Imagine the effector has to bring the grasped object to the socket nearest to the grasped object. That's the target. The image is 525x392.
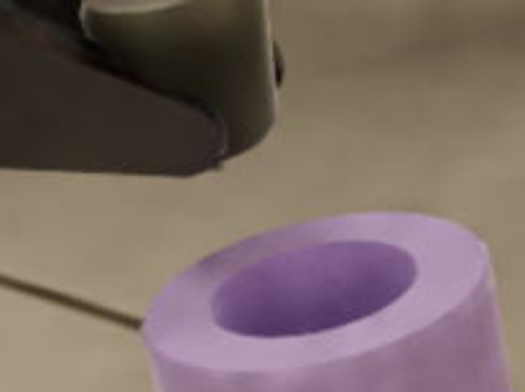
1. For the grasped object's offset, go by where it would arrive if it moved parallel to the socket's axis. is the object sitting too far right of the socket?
no

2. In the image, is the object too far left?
Yes

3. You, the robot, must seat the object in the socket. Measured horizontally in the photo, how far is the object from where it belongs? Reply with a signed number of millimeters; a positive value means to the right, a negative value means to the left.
-8.2 mm

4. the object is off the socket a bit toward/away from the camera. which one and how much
away, 16.6 mm

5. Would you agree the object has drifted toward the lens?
No

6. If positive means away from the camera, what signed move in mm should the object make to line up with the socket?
-16.6 mm
